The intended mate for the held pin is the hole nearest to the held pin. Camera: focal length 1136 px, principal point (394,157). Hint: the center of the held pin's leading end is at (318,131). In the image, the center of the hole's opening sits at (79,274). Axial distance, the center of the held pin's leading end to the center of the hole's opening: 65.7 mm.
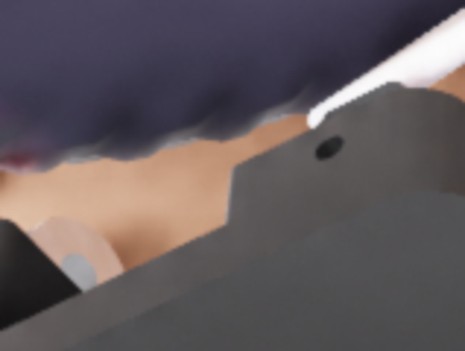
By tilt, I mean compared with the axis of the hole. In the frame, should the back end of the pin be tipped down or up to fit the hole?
down

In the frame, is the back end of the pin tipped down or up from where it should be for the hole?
up

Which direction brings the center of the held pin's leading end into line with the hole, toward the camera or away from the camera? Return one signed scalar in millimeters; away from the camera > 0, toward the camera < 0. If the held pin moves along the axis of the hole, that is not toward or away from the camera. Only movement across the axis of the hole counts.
3.0

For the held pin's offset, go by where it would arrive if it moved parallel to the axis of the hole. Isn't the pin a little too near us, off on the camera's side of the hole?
Yes

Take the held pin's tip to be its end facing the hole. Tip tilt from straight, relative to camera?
4° toward the camera.

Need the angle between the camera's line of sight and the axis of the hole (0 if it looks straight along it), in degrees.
48

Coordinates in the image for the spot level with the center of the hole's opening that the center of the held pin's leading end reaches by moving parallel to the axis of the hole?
(70,280)

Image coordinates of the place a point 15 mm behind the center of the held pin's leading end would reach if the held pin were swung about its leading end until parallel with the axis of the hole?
(385,90)

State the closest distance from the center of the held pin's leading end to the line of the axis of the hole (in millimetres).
3.0
